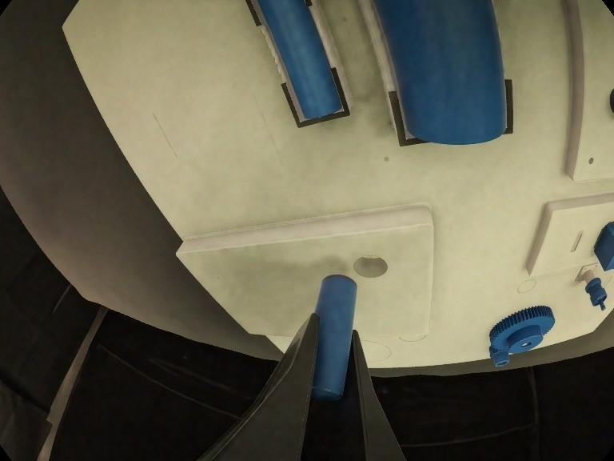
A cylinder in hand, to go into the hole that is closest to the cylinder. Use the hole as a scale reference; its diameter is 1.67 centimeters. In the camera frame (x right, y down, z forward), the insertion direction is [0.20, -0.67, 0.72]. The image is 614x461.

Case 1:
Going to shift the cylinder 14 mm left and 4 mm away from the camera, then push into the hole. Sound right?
No. That move goes the wrong way. Swing the cylinder's tail end 3.4° away from the camera, pivoting on its leading end. Shift the cylinder 14 mm right and 4 mm away from the camera. Then slide it straight in.
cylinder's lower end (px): (339, 285)
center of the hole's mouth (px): (370, 267)
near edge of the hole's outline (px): (372, 256)
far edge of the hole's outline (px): (368, 278)
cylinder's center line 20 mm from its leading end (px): (332, 324)
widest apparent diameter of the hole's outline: 34 px
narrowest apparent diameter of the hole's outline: 22 px
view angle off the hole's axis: 50.0°
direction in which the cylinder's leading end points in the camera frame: [0.21, -0.62, 0.75]
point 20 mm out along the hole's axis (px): (368, 302)
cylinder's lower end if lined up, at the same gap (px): (369, 293)
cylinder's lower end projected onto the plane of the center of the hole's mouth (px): (342, 260)
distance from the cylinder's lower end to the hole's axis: 14 mm
